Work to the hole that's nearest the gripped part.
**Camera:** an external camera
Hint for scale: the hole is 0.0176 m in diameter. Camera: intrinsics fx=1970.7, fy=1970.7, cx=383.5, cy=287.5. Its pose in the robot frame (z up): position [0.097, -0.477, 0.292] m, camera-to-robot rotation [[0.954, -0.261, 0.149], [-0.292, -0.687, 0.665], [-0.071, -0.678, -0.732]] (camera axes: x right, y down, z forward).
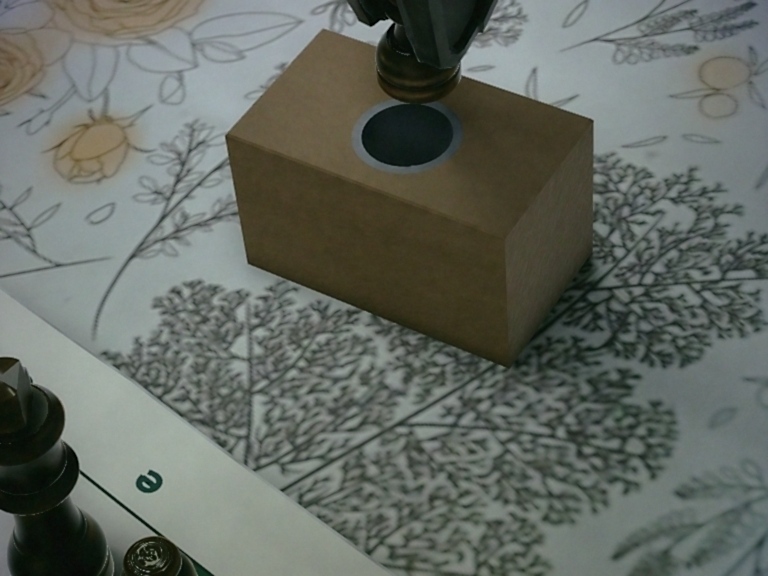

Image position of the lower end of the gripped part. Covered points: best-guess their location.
(418, 73)
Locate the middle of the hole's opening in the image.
(407, 134)
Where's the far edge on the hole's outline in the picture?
(404, 103)
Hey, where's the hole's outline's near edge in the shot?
(409, 166)
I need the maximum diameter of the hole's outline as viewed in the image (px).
92 px
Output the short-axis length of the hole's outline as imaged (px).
63 px
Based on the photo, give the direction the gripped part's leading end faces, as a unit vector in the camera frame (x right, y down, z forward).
[0.04, 0.61, 0.79]
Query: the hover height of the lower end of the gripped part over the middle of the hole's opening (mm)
9 mm
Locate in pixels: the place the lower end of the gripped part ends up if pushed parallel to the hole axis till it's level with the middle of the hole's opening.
(421, 107)
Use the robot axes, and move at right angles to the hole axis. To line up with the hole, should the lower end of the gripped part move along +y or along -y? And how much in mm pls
-y, 6 mm
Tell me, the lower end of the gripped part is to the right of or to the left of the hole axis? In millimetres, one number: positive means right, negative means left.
3
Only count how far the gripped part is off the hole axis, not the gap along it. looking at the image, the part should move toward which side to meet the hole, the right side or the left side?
the left side
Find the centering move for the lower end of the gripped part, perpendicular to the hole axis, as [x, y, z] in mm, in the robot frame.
[-4.9, -6.4, 0.0]
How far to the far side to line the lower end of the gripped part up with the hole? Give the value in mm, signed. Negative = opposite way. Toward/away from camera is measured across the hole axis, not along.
-7
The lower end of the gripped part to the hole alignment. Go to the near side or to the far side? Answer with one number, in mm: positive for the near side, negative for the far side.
7
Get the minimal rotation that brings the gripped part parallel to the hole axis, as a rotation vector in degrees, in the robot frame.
[-5, 0, 0]
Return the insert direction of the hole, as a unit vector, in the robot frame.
[0.00, 0.00, -1.00]
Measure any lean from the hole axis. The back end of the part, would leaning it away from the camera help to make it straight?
Yes
